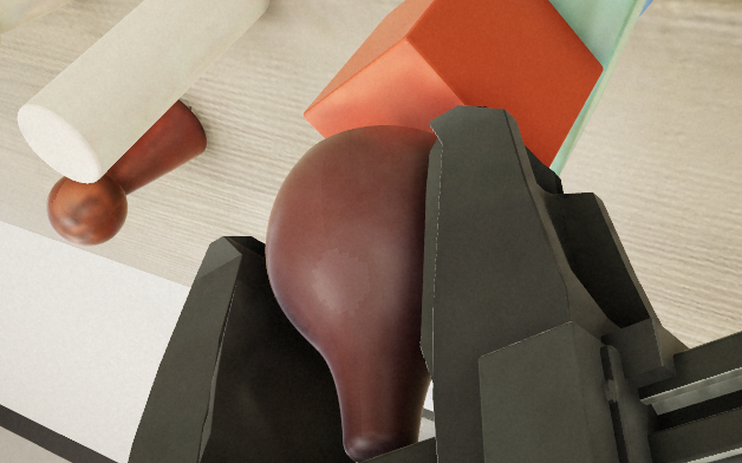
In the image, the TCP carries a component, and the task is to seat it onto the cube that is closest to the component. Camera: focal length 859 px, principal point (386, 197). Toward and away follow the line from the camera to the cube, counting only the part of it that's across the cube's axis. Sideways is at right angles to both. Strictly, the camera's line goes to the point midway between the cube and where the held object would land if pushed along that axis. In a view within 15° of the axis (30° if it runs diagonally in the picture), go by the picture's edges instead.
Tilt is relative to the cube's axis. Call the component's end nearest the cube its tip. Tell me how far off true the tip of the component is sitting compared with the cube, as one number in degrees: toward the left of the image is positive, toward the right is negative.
25°
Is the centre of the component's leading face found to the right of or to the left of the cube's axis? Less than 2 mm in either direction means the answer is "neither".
neither
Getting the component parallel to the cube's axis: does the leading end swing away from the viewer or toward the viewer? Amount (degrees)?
11° toward
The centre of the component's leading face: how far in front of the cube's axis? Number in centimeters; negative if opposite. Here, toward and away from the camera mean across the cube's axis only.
0.0
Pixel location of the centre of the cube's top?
(414, 150)
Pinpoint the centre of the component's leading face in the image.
(386, 193)
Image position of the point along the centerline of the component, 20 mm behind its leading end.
(383, 313)
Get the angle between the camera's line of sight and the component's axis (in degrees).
50
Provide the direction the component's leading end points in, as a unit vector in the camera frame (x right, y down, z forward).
[0.02, -0.77, 0.64]
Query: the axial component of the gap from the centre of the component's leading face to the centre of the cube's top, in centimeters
0.9
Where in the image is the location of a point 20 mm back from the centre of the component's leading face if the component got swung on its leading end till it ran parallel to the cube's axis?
(314, 298)
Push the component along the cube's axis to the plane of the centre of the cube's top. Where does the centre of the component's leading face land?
(416, 151)
